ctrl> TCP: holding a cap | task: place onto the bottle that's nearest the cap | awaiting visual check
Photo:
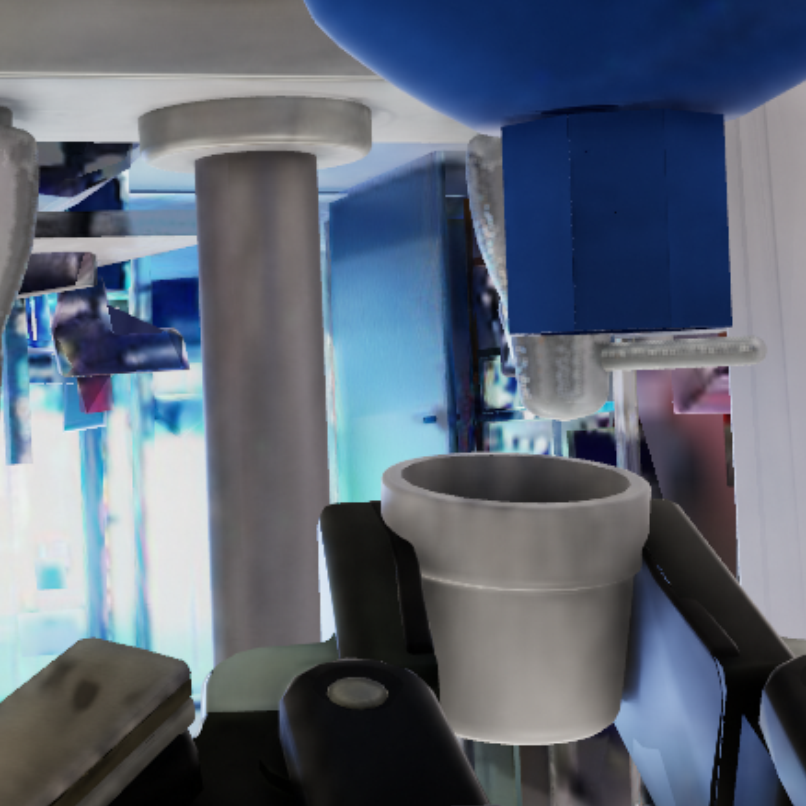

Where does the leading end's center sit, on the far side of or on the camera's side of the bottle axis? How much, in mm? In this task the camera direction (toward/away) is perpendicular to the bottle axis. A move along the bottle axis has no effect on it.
Hard to tell from this view: probably between 1 mm to the far side and 18 mm to the far side. I'd look again from closer, or from another side.
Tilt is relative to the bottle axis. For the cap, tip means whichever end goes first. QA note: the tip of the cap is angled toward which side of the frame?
Right
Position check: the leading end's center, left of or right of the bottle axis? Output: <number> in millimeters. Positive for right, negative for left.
-10
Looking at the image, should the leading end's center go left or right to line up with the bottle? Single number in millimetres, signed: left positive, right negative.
-10
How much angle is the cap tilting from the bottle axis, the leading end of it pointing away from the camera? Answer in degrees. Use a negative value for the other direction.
-9
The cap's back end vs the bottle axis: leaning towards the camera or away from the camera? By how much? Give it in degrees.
Away, 9°
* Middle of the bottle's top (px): (617, 332)
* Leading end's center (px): (514, 477)
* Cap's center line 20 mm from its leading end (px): (508, 678)
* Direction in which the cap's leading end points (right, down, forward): [0.01, -0.99, -0.12]
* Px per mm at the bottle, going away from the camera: 0.5
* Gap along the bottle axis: 13 mm
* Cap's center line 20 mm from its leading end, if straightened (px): (524, 687)
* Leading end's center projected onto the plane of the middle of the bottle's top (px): (508, 340)
